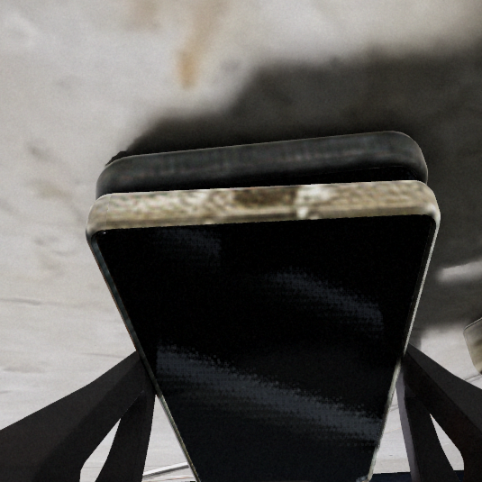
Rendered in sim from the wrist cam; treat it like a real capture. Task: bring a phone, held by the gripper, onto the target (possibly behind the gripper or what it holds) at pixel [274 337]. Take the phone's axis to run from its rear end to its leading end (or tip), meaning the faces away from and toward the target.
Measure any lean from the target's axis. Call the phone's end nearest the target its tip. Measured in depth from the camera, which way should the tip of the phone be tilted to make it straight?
Toward the camera
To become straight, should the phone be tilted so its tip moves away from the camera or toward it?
It should be tilted so its tip moves toward the camera.
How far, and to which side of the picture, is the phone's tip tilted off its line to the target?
5° to the right
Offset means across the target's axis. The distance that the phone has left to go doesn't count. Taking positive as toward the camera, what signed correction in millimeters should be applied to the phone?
-4.8 mm
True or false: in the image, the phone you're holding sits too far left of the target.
True
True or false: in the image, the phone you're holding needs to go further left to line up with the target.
False
